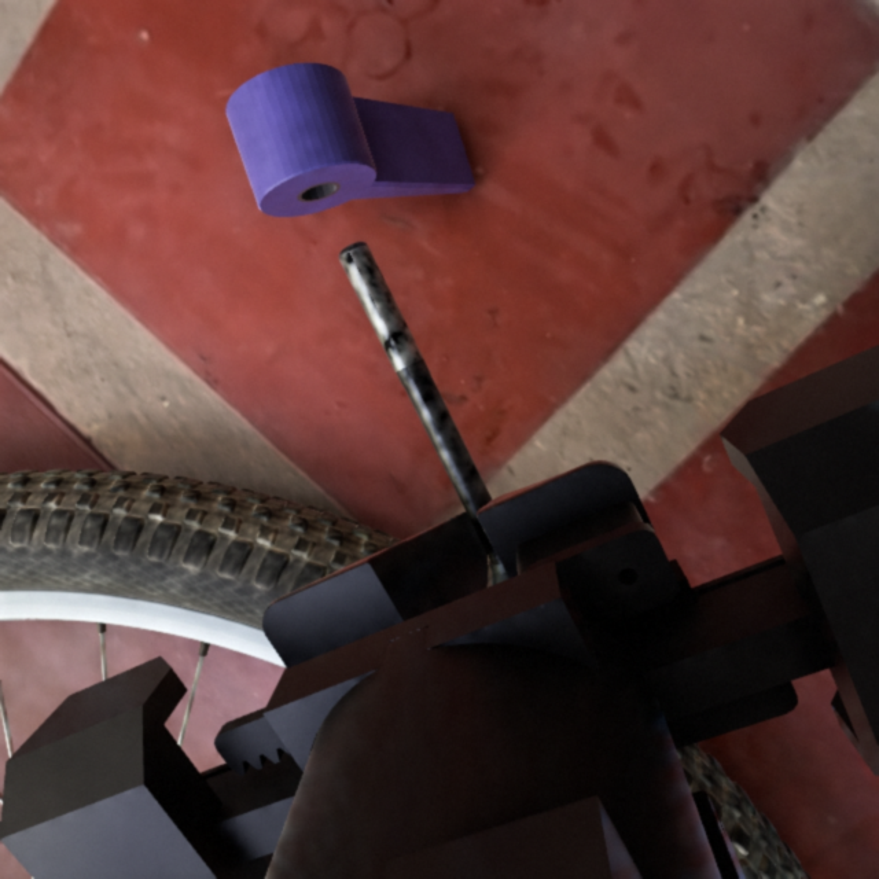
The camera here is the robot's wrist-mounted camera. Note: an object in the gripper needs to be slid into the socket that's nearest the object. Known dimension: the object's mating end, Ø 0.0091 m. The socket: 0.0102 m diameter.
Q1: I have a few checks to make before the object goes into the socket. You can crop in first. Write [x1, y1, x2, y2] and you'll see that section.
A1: [220, 150, 430, 360]
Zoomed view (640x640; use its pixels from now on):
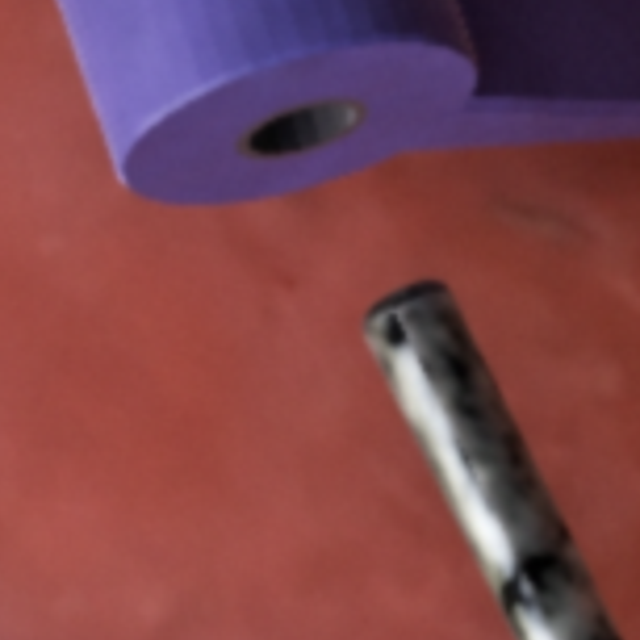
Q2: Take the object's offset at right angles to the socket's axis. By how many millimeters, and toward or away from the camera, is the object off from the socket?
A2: 3 mm away from the camera.
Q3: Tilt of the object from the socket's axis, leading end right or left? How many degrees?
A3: left, 8°
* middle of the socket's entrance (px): [302, 129]
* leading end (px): [400, 298]
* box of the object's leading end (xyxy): [357, 274, 443, 322]
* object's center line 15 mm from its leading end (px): [472, 443]
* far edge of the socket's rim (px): [308, 147]
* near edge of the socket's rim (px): [295, 110]
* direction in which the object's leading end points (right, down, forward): [-0.44, -0.89, -0.09]
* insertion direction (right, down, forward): [-0.31, -0.95, -0.09]
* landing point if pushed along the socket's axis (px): [343, 129]
